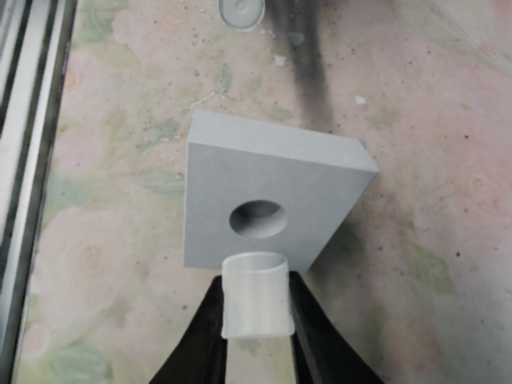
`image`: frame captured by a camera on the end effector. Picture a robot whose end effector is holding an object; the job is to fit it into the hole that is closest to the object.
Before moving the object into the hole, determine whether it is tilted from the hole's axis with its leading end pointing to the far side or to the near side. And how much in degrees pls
near side, 14°
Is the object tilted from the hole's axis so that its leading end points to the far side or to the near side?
near side
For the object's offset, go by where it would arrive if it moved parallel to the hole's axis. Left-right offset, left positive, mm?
3 mm
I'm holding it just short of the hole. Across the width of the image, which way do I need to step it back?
To the right.
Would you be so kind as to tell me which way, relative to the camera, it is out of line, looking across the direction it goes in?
Toward the camera
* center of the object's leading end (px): (254, 262)
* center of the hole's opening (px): (258, 220)
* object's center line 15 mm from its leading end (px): (256, 303)
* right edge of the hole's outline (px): (288, 218)
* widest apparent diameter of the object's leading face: 64 px
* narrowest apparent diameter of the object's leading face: 20 px
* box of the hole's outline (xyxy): [229, 200, 288, 238]
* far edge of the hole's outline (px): (259, 238)
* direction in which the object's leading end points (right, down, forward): [-0.05, -0.84, 0.55]
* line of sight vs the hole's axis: 50°
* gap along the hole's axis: 24 mm
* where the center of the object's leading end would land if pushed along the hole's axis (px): (252, 216)
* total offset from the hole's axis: 5 mm
